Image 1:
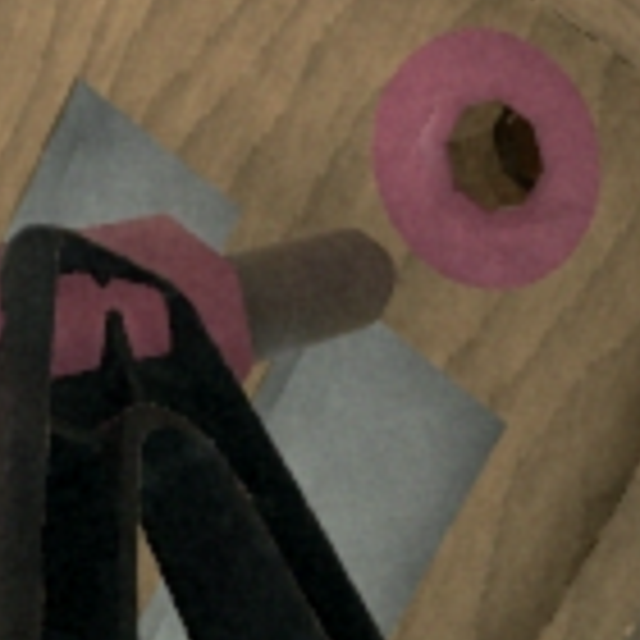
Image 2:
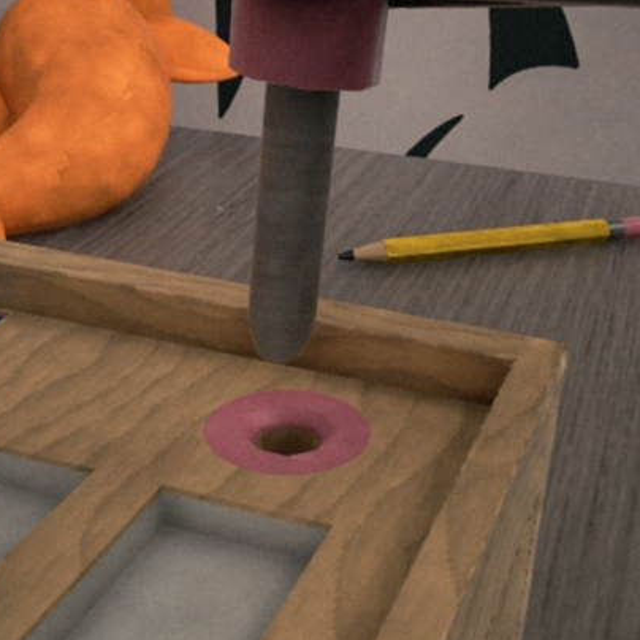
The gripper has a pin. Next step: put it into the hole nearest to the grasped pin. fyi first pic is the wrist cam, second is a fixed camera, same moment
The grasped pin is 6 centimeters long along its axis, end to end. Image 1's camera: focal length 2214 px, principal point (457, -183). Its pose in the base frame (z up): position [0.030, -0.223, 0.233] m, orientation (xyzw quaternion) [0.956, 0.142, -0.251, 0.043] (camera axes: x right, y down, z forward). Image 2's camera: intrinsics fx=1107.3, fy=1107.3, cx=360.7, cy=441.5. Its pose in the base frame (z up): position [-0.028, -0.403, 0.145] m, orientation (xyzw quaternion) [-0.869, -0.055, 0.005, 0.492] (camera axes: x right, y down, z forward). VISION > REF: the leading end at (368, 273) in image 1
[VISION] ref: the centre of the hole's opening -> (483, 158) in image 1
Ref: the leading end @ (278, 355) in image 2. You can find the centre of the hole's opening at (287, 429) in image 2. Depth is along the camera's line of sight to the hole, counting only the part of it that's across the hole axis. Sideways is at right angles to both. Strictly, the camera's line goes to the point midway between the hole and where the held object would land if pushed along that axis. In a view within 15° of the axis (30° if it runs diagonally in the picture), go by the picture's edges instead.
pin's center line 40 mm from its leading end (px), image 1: (81, 353)
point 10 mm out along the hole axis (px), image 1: (423, 177)
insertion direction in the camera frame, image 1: [0.49, -0.01, 0.87]
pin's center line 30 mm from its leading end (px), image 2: (302, 96)
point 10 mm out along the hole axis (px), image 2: (288, 362)
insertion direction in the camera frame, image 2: [-0.05, 0.86, 0.52]
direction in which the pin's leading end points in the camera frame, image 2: [-0.12, 0.89, 0.43]
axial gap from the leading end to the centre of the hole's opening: 14.7 mm
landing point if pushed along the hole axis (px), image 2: (277, 459)
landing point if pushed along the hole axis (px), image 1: (460, 240)

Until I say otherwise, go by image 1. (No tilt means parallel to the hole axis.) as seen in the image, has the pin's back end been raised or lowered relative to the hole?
it's been raised.

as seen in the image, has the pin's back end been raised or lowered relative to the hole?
it's been raised.

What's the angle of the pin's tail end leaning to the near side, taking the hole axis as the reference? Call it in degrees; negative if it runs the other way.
6

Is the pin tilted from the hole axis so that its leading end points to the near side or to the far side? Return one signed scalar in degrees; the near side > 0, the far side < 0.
-6

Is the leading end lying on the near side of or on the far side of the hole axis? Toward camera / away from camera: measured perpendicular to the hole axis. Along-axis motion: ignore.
far side

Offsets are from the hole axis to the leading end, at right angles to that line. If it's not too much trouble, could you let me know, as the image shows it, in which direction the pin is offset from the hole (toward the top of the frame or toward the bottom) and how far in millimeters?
Toward the bottom of the frame, 5.8 mm

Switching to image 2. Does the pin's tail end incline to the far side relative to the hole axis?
yes
